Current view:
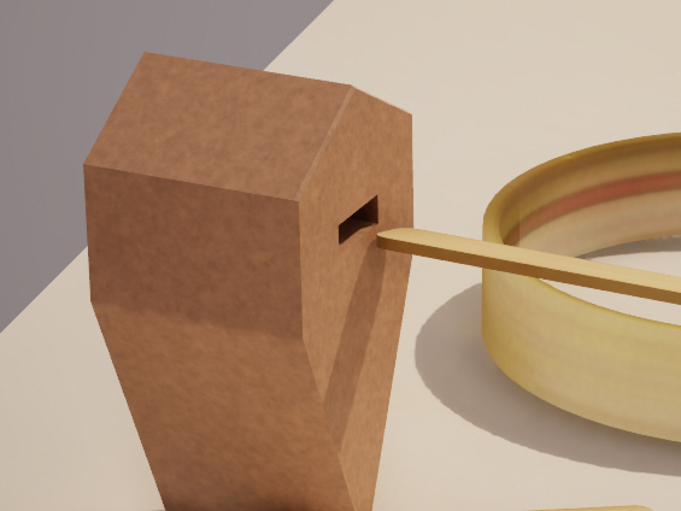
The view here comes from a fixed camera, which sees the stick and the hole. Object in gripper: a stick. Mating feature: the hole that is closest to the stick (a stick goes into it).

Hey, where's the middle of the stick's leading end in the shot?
(387, 236)

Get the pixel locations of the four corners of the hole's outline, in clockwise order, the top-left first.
(338, 225), (377, 194), (378, 223), (339, 255)

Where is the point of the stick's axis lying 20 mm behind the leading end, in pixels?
(510, 259)

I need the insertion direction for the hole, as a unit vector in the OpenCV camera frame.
[-0.92, -0.16, 0.35]

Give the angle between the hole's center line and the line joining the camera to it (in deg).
65°

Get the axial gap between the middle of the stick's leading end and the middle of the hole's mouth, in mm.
0.8 mm

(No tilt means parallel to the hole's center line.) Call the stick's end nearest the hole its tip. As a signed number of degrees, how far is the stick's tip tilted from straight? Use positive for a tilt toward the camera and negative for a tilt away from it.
-6°

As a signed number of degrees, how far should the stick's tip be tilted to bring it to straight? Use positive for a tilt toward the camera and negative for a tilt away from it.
+6°

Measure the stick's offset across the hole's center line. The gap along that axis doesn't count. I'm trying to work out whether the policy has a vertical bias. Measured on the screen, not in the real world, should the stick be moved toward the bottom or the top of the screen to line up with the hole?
Top

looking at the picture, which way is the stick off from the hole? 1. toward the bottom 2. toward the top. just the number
1

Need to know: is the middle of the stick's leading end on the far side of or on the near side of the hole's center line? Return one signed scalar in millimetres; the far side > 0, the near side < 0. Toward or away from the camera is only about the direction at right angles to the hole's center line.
8.3

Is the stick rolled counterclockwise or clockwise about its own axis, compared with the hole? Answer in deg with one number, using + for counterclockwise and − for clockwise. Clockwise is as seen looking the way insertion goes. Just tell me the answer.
-13
